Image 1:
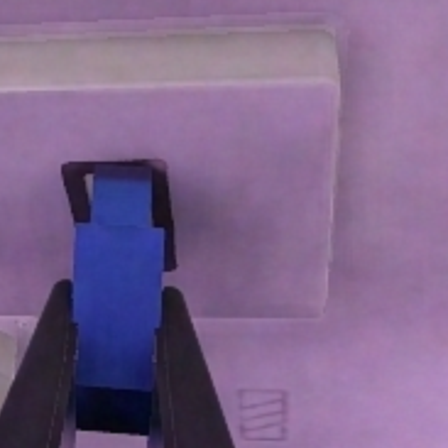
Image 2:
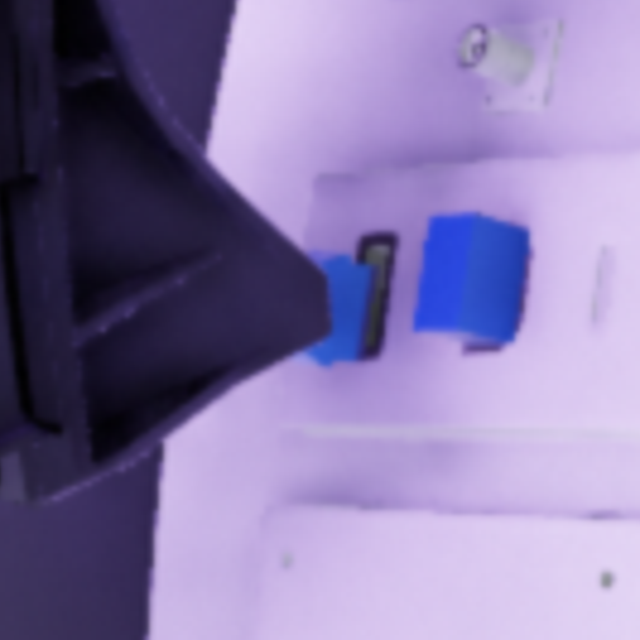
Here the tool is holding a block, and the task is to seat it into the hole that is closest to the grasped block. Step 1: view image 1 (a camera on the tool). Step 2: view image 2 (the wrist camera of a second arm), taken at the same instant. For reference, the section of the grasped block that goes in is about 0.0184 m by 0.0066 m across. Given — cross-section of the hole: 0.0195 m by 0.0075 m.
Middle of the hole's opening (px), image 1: (122, 220)
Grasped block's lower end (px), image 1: (120, 214)
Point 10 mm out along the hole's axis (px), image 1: (119, 290)
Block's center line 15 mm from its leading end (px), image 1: (115, 321)
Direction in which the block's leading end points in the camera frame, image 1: [0.12, -0.72, 0.68]
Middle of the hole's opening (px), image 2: (369, 295)
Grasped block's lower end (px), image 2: (360, 313)
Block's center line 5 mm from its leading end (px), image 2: (343, 311)
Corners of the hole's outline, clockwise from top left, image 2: (365, 246), (389, 244), (374, 346), (350, 346)
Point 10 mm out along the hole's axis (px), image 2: (335, 287)
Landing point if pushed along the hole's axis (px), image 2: (366, 314)
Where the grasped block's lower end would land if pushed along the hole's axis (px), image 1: (121, 203)
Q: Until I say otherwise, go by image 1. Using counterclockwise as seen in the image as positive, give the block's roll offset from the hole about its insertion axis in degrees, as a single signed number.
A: -7
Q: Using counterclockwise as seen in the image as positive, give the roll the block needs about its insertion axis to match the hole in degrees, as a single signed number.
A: 7
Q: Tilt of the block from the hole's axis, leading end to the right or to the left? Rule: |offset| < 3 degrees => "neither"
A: neither
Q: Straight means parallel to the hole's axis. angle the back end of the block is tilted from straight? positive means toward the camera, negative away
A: +4°
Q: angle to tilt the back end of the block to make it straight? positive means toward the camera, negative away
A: -4°
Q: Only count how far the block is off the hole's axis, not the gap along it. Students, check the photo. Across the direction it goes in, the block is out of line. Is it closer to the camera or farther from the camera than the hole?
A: Closer
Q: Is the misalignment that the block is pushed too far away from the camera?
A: No
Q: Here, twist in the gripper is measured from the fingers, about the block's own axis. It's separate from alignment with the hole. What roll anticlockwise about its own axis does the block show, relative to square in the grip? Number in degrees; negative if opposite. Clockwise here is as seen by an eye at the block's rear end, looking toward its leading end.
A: 0
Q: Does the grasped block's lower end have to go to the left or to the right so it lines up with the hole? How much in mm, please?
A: 0 mm
